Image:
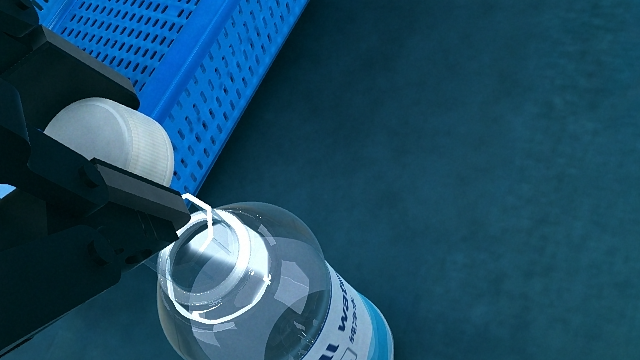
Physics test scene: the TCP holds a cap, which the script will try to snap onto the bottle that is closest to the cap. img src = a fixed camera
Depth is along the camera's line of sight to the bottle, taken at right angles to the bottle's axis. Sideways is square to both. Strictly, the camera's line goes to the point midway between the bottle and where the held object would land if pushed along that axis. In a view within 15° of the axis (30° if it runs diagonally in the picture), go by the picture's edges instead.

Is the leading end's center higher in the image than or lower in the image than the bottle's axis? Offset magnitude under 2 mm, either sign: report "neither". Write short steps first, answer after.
Leading end at x=123, y=171, bottle at x=175, y=233
Gap along the axis ≈ 28.4 mm
Pushed straight on, it lands at x=177, y=216
Its miss has a component of 14.6 px up in the image
Scale that way ≈ 3.51 px/mm
Offset = 14.6 / 3.51 = 4.2 mm
Final answer: higher
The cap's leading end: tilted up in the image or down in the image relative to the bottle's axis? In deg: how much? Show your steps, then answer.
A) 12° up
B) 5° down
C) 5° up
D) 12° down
Leading end at x=123, y=171
10 mm back along its center line: x=98, y=161
If it were straight, that would be at x=101, y=152
The difference has a component of 8.3 px down in the image
At about 4.13 px/mm, that's 8.3 / 4.13 = 2.0 mm
Its tail end leans asin(2.0 / 10) = 12° that way, so its leading end points up in the image
Final answer: A
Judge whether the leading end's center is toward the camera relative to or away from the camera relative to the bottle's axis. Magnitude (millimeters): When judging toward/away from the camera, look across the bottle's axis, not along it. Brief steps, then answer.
Leading end at x=123, y=171, bottle at x=175, y=233
Gap along the axis ≈ 28.4 mm
Pushed straight on, it lands at x=177, y=216
Its miss has a component of 9.2 px away from the camera
Scale that way ≈ 2.71 px/mm
Offset = 9.2 / 2.71 = 3.4 mm
Final answer: away, 3.4 mm
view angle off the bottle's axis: 38°
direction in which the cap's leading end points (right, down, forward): [0.36, 0.23, 0.90]
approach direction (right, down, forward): [0.32, 0.45, 0.83]
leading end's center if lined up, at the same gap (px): x=120, y=189
